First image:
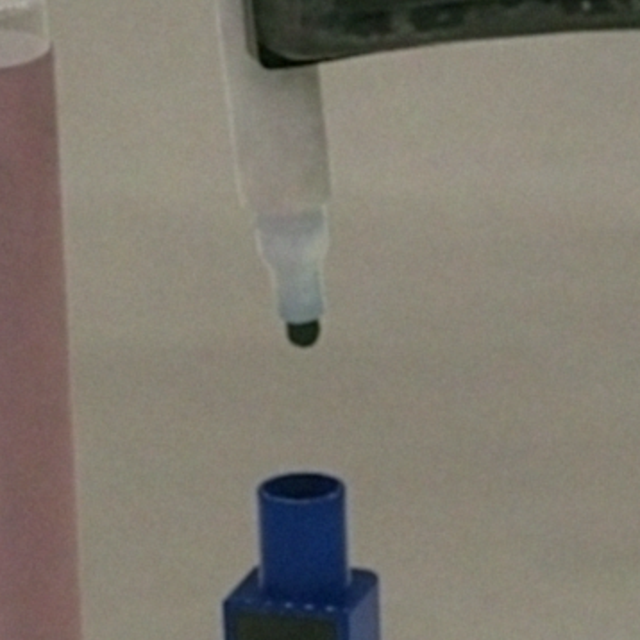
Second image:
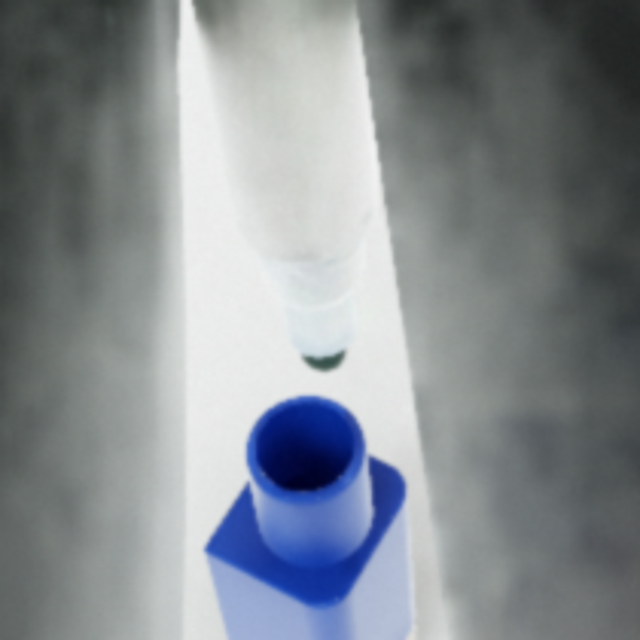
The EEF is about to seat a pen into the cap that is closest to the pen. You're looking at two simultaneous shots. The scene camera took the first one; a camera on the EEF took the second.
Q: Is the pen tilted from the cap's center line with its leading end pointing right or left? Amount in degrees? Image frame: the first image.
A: 4° right
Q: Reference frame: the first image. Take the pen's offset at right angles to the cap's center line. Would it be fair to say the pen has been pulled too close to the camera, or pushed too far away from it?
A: pushed
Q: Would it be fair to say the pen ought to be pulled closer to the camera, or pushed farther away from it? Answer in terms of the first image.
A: pulled
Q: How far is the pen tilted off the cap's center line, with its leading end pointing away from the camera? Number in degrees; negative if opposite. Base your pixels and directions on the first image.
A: +2
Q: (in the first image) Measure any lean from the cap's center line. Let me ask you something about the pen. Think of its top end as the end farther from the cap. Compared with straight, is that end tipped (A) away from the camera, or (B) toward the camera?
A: B
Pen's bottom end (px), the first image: (305, 347)
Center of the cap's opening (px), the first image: (301, 486)
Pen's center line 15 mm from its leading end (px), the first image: (287, 204)
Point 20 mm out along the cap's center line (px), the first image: (293, 294)
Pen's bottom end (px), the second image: (326, 361)
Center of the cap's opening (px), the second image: (305, 446)
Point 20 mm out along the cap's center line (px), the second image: (281, 290)
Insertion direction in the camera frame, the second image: [0.04, 0.70, 0.72]
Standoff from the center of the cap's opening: 13.5 mm
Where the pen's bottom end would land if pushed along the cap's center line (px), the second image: (338, 462)
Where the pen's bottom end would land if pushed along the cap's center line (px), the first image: (310, 476)
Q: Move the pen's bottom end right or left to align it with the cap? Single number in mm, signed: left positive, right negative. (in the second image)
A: +2.3
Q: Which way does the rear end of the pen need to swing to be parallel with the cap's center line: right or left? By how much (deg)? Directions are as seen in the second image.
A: 0°
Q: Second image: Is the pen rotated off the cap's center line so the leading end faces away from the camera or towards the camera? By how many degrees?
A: 5° towards
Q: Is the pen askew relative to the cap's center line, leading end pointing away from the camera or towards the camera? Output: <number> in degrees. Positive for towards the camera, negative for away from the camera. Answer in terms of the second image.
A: +5
